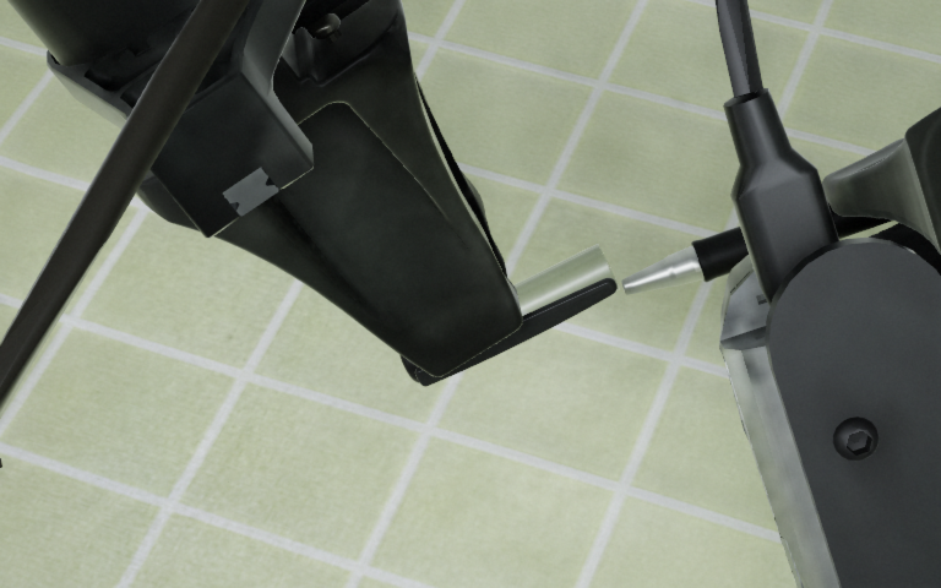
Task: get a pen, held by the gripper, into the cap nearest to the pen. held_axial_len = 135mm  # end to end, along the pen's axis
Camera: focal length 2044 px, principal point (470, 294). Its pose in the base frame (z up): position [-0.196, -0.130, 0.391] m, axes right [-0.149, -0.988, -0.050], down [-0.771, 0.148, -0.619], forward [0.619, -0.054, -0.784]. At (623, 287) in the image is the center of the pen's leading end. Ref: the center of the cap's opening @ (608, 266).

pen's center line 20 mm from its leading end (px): (720, 254)
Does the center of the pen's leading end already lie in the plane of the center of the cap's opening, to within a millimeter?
yes
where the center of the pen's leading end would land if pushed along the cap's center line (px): (621, 289)
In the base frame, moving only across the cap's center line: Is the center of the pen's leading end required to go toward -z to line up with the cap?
no
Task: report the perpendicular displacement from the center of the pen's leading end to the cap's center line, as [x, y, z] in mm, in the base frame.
[-0.3, 2.5, 8.0]
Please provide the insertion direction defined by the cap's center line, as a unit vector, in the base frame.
[-0.15, 0.94, -0.30]
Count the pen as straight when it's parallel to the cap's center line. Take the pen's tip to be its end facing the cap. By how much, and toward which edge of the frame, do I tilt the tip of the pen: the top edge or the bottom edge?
7° toward the bottom edge
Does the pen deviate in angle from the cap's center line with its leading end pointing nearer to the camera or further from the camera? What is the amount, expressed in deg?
nearer, 3 degrees
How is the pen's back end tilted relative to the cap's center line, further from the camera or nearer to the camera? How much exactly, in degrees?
further, 3 degrees
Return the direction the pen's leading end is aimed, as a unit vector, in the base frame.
[-0.08, 0.98, -0.19]
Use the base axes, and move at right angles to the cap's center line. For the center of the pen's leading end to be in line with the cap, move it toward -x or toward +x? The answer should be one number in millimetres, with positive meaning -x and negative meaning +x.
0
